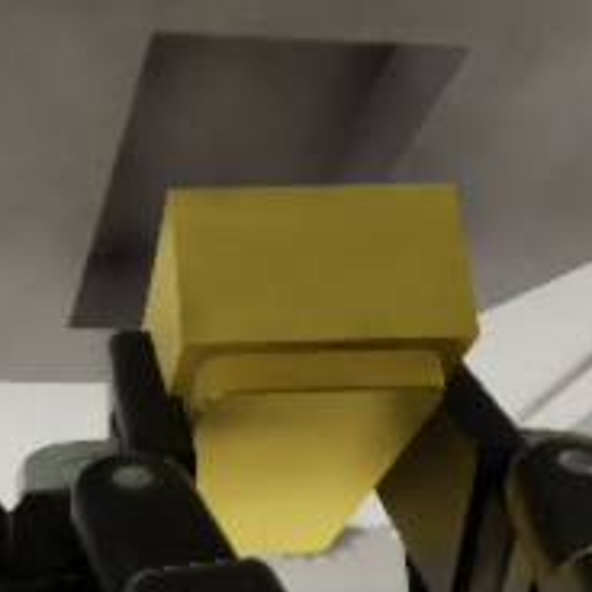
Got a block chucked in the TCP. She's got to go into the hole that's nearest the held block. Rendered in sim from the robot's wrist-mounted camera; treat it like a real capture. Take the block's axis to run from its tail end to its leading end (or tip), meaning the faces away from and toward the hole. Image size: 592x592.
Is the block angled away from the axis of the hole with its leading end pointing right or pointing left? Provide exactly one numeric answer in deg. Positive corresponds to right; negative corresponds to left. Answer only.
-0.1
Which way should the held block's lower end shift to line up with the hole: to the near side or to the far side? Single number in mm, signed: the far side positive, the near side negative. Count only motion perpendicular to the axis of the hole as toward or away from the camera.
-5
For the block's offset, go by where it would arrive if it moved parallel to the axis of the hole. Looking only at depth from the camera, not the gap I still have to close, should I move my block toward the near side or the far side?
Toward the near side.
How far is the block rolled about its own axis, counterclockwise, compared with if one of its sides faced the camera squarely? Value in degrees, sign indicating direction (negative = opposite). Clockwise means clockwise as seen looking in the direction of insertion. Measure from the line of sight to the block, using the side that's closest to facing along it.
-13.2
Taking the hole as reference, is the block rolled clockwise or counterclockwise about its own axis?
Counterclockwise
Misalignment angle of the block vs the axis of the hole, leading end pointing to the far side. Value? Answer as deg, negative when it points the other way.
0.7
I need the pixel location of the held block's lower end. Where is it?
x=259, y=324
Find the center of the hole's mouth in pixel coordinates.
x=232, y=213
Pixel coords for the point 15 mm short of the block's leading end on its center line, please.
x=269, y=425
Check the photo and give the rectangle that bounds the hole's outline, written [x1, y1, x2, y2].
[67, 31, 473, 333]
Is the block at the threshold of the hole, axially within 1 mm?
No
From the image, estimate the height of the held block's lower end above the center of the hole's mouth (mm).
14
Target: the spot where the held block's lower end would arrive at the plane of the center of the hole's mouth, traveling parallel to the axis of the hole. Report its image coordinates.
x=249, y=232
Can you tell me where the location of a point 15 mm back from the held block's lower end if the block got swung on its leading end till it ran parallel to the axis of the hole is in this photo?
x=269, y=425
